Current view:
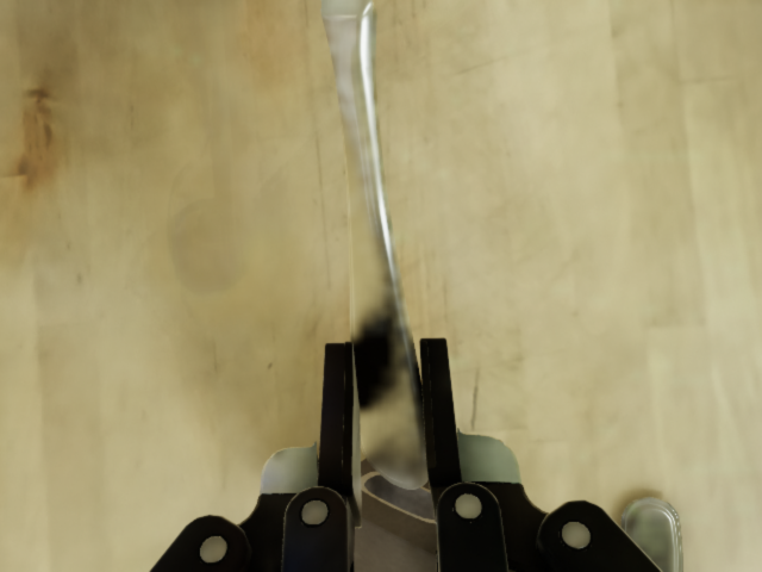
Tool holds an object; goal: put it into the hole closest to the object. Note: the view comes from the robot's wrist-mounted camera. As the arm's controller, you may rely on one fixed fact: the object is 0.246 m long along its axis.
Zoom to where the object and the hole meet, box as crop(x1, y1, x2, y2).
crop(230, 112, 690, 572)
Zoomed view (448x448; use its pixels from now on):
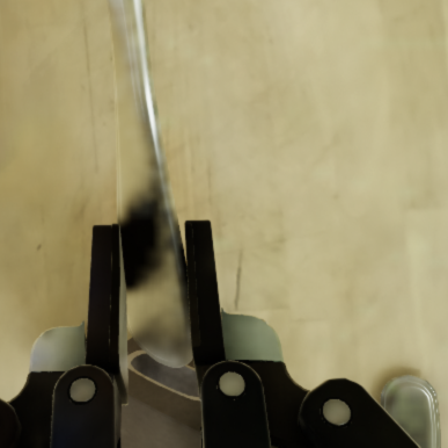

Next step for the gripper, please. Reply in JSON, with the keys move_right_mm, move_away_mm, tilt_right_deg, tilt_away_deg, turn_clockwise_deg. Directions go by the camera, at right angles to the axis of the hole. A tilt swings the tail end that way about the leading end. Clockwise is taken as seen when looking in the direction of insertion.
{"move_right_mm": 2.2, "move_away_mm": -1.8, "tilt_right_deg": 0, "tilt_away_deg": 14, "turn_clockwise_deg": 0}
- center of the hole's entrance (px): (171, 374)
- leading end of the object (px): (161, 357)
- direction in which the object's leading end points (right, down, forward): [0.09, 0.85, 0.52]
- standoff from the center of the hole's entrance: 4 mm
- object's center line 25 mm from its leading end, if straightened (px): (153, 275)
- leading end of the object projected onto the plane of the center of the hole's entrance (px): (163, 370)
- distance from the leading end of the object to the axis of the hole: 3 mm
